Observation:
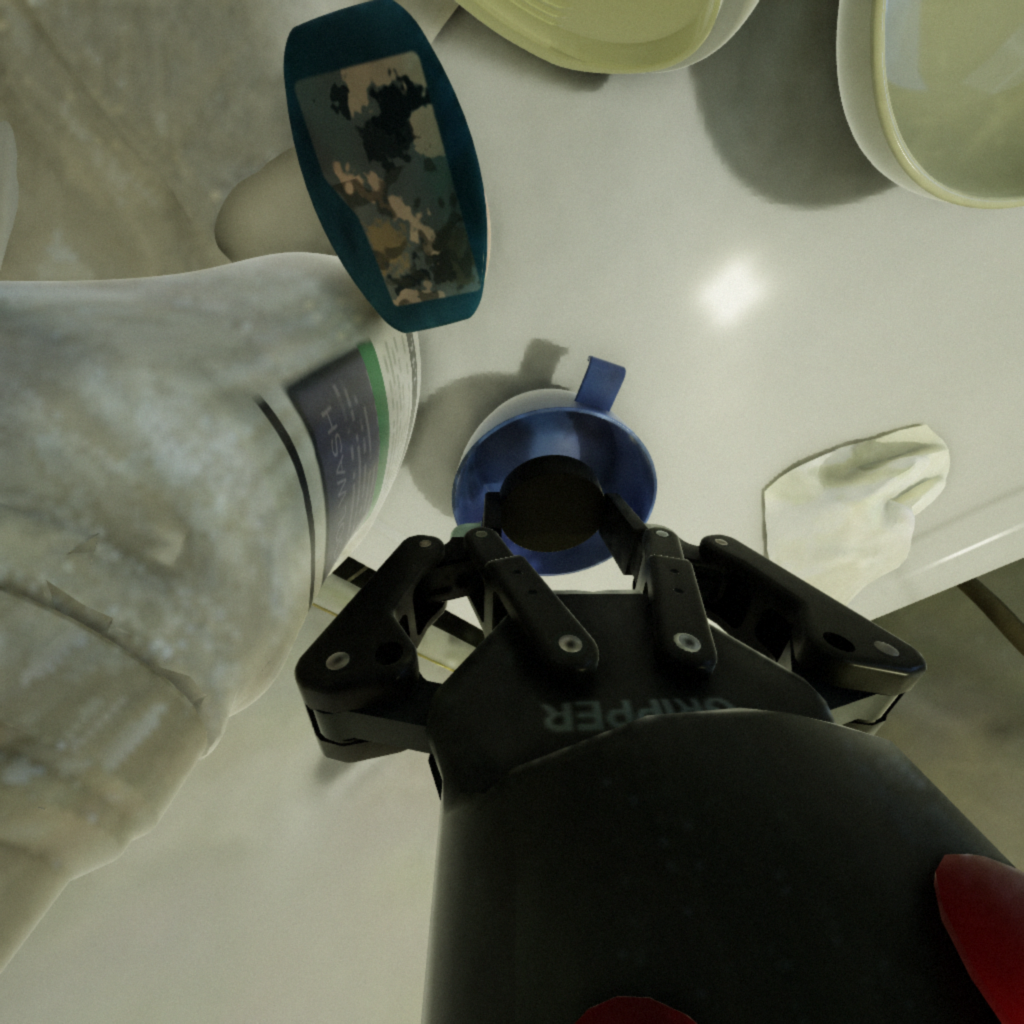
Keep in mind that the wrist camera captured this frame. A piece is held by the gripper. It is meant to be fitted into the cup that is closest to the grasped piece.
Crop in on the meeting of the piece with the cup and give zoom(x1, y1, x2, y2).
zoom(350, 210, 770, 630)
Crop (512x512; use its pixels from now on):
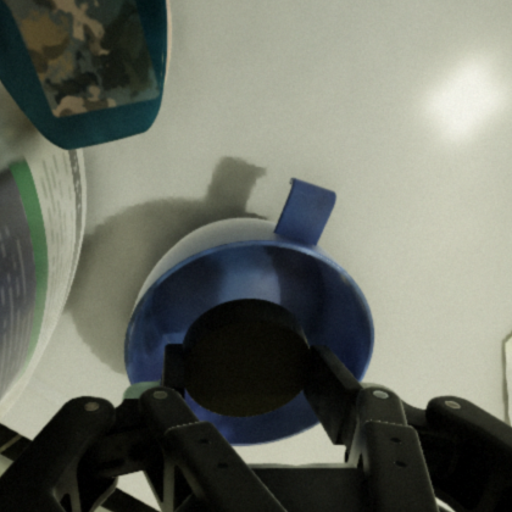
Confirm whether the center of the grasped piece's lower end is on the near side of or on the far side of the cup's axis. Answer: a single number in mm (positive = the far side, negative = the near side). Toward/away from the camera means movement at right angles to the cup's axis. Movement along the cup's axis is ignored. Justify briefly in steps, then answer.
Leading end at (242, 350), cup at (247, 361)
Gap along the axis ≈ 7.2 mm
Pushed straight in, it lands at (241, 340)
Its miss has a component of 21.4 px to the near side
Scale that way ≈ 1.97 px/mm
Offset = 21.4 / 1.97 = 10.9 mm
Final answer: -10.9
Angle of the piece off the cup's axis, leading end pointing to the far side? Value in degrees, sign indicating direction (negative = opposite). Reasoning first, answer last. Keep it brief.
Leading end at (242, 350)
10 mm back along its center line: (245, 366)
If it were straight, that would be at (245, 364)
The difference has a component of 2.4 px to the far side
At about 2.11 px/mm, that's 2.4 / 2.11 = 1.1 mm
Its back end leans asin(1.1 / 10) = 6° that way, so its leading end points to the near side
Final answer: -6
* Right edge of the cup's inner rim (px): (370, 339)
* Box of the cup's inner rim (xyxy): [127, 245, 369, 444]
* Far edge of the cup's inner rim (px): (262, 443)
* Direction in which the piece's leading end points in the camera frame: [-0.04, -0.67, 0.74]
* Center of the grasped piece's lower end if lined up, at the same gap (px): (249, 371)
